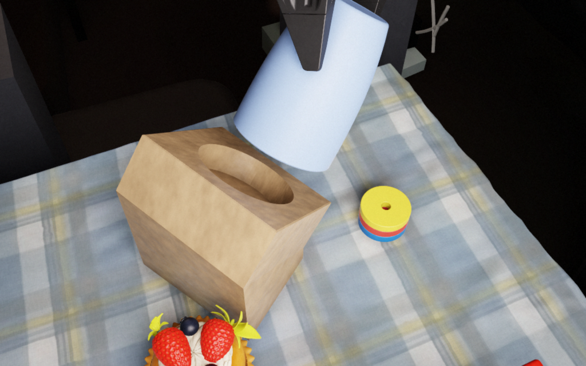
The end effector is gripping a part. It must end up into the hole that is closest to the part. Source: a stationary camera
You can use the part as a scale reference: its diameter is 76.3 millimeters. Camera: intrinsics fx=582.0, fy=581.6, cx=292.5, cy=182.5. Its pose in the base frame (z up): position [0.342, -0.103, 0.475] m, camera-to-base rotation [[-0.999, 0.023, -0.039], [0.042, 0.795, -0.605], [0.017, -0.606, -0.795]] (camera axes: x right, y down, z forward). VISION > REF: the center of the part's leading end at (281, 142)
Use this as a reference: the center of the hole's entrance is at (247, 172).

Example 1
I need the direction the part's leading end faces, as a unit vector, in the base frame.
[0.46, 0.40, -0.79]
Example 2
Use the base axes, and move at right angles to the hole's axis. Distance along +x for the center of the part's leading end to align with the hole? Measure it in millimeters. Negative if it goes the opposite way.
9.7
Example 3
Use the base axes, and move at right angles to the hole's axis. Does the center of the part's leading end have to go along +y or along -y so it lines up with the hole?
-y
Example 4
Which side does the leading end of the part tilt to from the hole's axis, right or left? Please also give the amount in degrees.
0.9° right
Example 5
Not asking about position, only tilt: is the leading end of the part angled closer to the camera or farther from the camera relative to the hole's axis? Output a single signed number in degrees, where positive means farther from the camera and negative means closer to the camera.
3.3
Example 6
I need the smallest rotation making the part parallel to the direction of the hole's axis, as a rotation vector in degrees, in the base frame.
[3, -2, 1]
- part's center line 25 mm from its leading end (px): (297, 112)
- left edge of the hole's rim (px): (200, 146)
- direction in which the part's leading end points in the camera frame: [-0.46, 0.81, 0.37]
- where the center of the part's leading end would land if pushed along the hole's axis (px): (260, 179)
